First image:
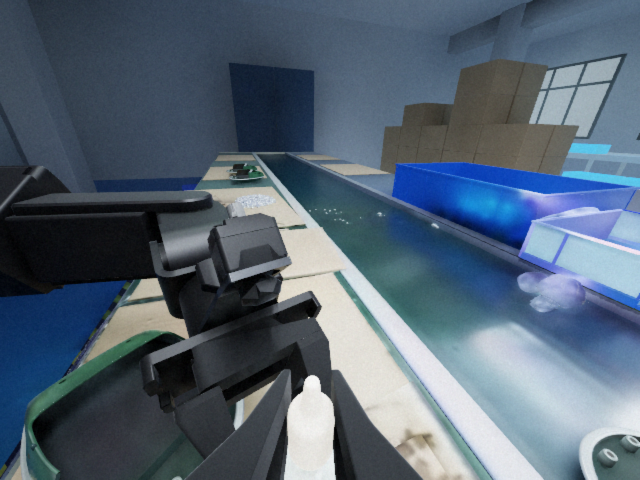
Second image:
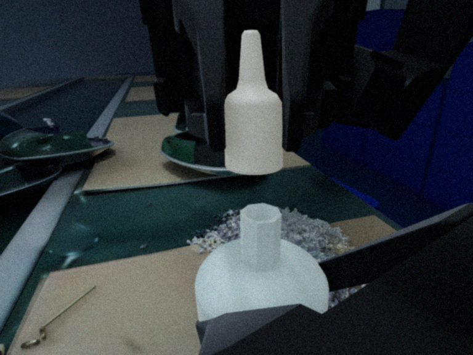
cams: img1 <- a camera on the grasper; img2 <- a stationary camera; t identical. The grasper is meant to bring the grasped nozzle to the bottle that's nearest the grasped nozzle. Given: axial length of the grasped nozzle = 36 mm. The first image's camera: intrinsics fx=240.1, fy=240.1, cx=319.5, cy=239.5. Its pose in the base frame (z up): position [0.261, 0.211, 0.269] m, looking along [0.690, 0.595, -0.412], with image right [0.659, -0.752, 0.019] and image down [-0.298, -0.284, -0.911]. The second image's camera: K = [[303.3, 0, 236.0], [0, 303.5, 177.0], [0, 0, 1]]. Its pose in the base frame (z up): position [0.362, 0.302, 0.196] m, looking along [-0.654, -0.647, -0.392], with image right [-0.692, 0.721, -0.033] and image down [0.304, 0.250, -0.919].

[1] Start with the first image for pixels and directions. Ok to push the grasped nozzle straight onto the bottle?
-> Not yet. Shift the grasped nozzle 2 mm left and 2 mm away from the camera. Then guide it straight on.
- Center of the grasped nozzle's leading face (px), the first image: (310, 441)
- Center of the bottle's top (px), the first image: (306, 458)
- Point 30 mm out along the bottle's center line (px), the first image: (305, 412)
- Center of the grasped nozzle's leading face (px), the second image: (253, 164)
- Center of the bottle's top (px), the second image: (260, 212)
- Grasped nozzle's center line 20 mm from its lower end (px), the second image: (254, 95)
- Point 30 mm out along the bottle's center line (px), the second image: (260, 116)
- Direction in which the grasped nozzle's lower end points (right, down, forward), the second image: [0.02, 0.93, 0.36]
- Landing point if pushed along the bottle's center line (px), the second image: (254, 210)
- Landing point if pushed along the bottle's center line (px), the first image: (310, 462)
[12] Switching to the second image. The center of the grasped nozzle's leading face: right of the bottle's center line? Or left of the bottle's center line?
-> Left
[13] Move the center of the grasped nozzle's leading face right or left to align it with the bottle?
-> Right
